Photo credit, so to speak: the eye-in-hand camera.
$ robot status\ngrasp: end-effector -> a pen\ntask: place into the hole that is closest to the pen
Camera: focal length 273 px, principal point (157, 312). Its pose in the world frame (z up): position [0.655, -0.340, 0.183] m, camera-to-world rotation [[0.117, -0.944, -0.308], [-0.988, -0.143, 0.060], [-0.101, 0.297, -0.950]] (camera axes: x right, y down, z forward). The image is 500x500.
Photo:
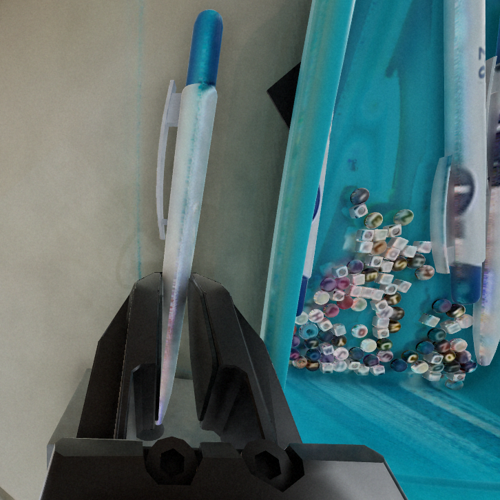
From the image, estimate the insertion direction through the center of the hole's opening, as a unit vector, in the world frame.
[-1.00, 0.00, 0.00]

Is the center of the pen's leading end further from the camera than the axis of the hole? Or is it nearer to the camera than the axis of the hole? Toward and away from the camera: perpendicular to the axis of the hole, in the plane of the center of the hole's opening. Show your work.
Leading end at (157, 423), hole at (147, 427)
Gap along the axis ≈ 0.0 mm
Pushed straight in, it lands at (157, 423)
Its miss has a component of 6.1 px further from the camera
Scale that way ≈ 1.59 px/mm
Offset = 6.1 / 1.59 = 3.8 mm
Answer: Further

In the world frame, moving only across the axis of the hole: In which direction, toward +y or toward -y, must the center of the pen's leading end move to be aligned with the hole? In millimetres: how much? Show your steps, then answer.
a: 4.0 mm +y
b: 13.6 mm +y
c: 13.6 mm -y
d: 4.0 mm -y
Move to the right ≈ -4.1 mm, along [0.00, -1.00, -0.02]
Move further from the camera ≈ -3.8 mm, along [0.00, 0.02, -1.00]
y: -4.1 × -1.0 + -3.8 × 0.02 = 4.0 mm
Answer: a

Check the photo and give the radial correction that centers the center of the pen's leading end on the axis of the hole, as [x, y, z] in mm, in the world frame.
[0.0, 4.0, 3.9]

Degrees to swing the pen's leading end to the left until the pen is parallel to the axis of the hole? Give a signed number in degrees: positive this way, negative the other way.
+1
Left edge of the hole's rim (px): (130, 425)
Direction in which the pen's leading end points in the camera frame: [-0.10, 0.95, 0.30]
